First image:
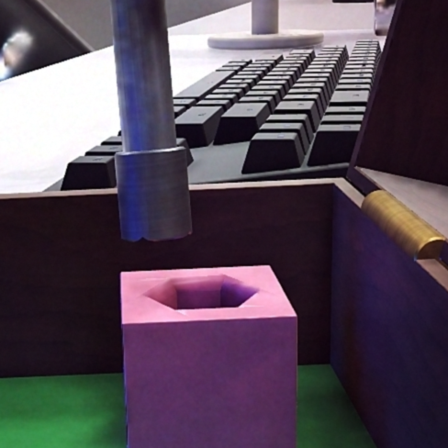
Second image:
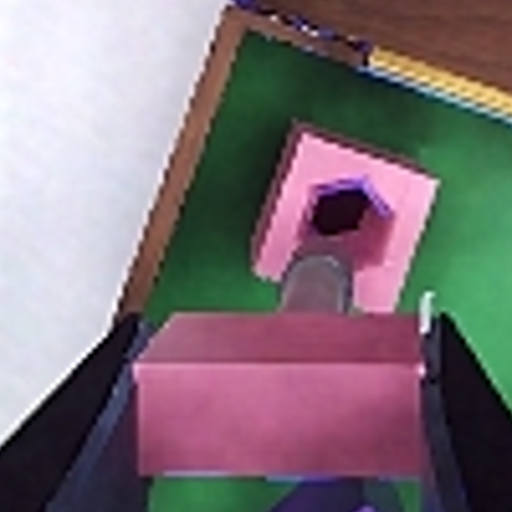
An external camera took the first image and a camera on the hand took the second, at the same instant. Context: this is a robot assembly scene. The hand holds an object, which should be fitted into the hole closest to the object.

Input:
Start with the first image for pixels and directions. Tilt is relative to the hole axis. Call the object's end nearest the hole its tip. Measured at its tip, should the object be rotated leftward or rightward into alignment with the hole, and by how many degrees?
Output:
Leftward, 3°
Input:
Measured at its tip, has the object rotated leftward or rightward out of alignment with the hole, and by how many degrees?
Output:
Rightward, 3°
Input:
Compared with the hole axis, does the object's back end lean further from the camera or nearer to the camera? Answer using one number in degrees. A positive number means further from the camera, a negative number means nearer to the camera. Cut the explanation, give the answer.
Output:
8
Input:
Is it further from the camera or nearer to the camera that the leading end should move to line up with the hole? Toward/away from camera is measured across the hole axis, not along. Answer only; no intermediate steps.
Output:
nearer
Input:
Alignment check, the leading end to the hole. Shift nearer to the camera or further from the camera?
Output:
nearer
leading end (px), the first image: (157, 237)
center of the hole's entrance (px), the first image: (201, 291)
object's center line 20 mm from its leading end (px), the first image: (146, 111)
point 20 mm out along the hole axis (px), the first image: (198, 168)
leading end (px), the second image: (321, 269)
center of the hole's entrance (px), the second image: (347, 226)
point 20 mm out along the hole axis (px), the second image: (360, 253)
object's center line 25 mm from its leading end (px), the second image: (309, 313)
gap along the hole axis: 8.6 mm
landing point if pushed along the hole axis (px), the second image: (317, 257)
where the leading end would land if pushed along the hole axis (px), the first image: (158, 287)
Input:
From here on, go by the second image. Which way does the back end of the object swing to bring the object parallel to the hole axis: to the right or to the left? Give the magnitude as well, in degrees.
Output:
right, 9 degrees
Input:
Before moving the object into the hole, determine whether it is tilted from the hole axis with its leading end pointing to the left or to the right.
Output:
right
